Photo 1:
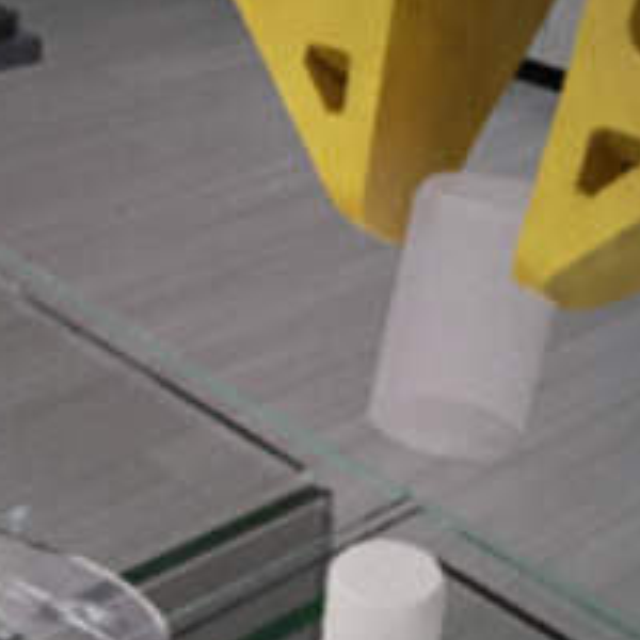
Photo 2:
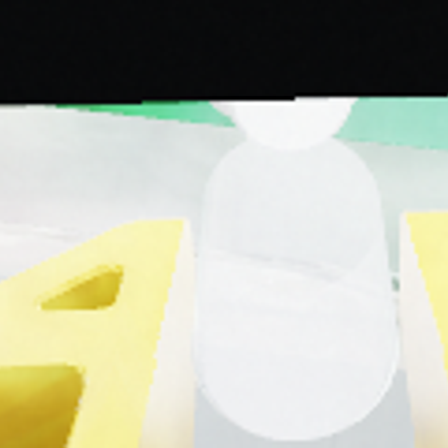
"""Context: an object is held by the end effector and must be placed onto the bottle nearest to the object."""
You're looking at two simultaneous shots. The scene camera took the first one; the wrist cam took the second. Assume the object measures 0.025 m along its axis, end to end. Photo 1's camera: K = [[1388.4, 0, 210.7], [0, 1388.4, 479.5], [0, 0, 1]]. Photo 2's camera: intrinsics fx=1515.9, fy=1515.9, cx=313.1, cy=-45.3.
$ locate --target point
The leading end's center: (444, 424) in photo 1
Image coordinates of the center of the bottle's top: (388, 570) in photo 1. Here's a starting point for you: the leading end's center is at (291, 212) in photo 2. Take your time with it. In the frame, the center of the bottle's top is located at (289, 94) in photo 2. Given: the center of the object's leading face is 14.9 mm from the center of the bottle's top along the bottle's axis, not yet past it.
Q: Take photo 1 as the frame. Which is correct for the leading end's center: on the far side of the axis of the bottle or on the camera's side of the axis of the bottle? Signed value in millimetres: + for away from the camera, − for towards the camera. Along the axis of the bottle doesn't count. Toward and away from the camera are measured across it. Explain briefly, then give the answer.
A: Leading end at (444, 424), bottle at (388, 570)
Gap along the axis ≈ 14.9 mm
Pushed straight on, it lands at (428, 539)
Its miss has a component of 36.4 px away from the camera
Scale that way ≈ 5.36 px/mm
Offset = 36.4 / 5.36 = 6.8 mm
Final answer: +6.8
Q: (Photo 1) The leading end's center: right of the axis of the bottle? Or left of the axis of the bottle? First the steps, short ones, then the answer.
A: Leading end at (444, 424), bottle at (388, 570)
Gap along the axis ≈ 14.9 mm
Pushed straight on, it lands at (428, 539)
Its miss has a component of 35.3 px right
Scale that way ≈ 9.24 px/mm
Offset = 35.3 / 9.24 = 3.8 mm
Final answer: Right
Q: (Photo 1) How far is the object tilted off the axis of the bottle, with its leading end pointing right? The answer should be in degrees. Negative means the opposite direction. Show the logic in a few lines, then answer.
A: Leading end at (444, 424)
20 mm back along its center line: (487, 241)
If it were straight, that would be at (469, 249)
The difference has a component of 16.9 px right
At about 10.33 px/mm, that's 16.9 / 10.33 = 1.6 mm
Its rear end leans asin(1.6 / 20) = 5° that way, so its leading end points left
Final answer: -5
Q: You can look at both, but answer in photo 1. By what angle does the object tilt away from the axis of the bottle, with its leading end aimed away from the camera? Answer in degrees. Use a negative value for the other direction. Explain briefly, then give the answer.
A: Leading end at (444, 424)
20 mm back along its center line: (487, 241)
If it were straight, that would be at (469, 249)
The difference has a component of 12.2 px away from the camera
At about 4.08 px/mm, that's 12.2 / 4.08 = 3.0 mm
Its rear end leans asin(3.0 / 20) = 9° that way, so its leading end points towards the camera
Final answer: -9
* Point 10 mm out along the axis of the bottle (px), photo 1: (398, 493)
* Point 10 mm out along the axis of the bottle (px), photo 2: (290, 116)
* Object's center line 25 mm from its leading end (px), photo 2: (295, 360)
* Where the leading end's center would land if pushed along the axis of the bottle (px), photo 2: (289, 170)
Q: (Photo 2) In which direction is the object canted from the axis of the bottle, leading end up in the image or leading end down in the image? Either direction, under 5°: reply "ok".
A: Up
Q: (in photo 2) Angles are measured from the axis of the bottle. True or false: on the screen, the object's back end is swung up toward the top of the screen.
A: False
